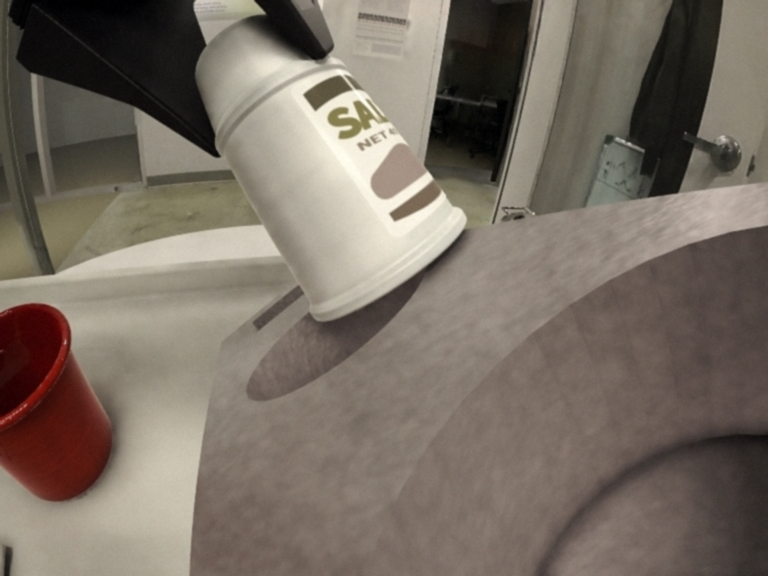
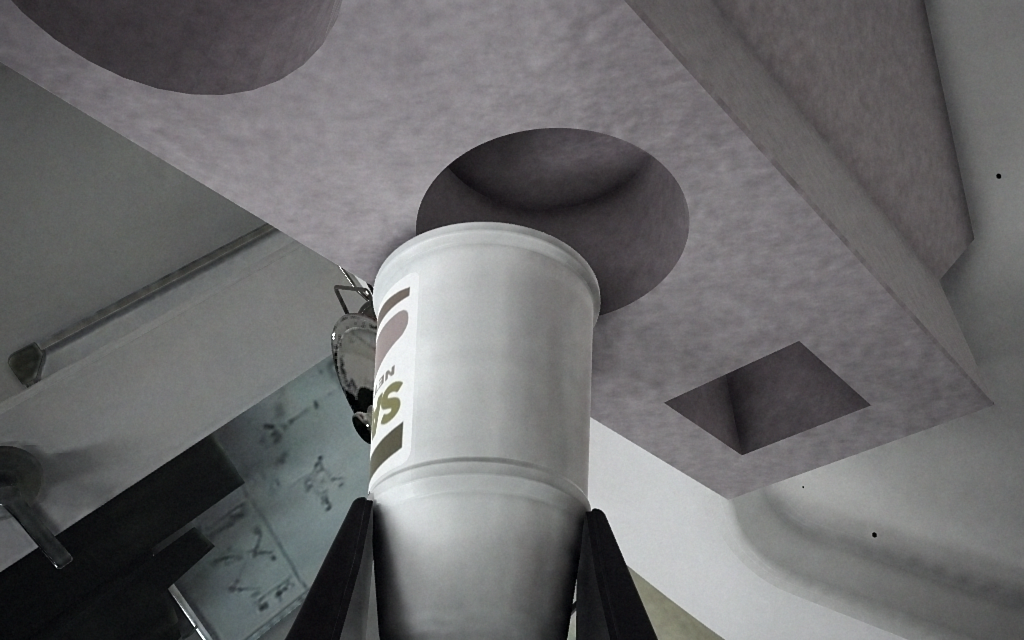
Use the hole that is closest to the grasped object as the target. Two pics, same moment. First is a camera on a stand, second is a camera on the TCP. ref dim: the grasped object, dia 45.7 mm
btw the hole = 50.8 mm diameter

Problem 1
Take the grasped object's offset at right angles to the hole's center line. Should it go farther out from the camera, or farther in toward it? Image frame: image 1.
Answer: Farther in toward the camera, 9 mm.

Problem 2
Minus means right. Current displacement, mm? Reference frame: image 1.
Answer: -19 mm

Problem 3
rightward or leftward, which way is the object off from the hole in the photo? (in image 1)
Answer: rightward

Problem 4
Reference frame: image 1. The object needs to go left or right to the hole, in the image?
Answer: Left
